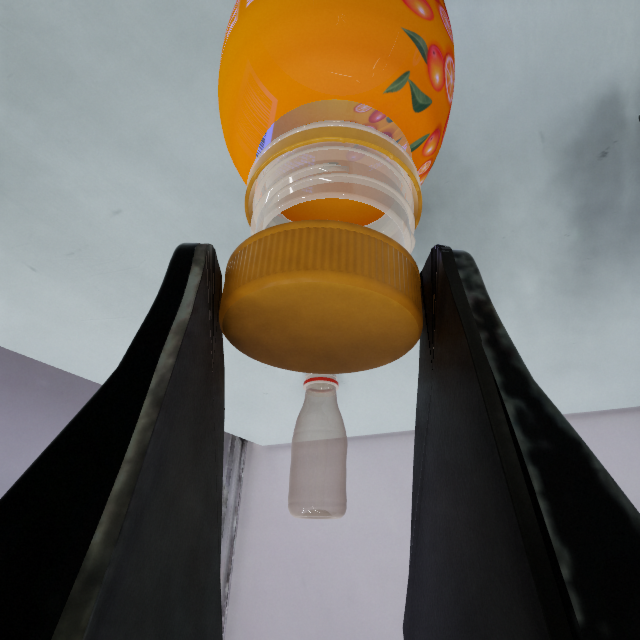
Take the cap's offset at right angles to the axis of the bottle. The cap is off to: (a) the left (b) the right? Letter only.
a
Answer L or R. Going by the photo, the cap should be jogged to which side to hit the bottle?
R
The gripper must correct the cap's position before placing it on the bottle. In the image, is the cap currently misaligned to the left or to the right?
To the left
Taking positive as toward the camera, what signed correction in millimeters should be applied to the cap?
+2.1 mm
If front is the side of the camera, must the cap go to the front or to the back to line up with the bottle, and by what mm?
To the front, 2.1 mm.
